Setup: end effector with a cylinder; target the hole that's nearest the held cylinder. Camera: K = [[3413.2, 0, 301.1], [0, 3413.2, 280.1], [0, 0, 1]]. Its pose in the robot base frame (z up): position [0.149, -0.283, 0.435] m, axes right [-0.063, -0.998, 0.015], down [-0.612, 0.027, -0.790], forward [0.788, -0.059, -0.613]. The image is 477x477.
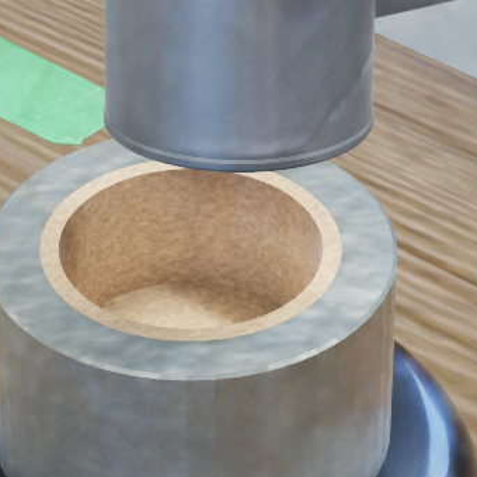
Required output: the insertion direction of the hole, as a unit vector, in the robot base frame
[0.00, 0.00, -1.00]

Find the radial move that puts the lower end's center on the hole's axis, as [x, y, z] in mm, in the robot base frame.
[14.5, 7.2, 0.0]

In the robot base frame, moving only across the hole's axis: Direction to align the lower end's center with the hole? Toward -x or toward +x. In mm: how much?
+x, 14.5 mm

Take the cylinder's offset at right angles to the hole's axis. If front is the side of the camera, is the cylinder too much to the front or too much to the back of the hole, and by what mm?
Too much to the front, 14.2 mm.

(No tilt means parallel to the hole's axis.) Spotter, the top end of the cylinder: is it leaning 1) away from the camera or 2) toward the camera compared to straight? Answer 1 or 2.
1

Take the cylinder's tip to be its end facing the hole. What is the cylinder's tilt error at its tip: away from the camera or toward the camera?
The tip is off by 12° toward the camera.
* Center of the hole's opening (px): x=191, y=246
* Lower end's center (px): x=238, y=120
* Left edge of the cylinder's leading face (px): x=103, y=120
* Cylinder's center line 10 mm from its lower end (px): x=239, y=61
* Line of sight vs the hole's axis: 53 deg
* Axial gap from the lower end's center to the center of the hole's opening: 35.7 mm
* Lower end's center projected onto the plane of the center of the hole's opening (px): x=237, y=298
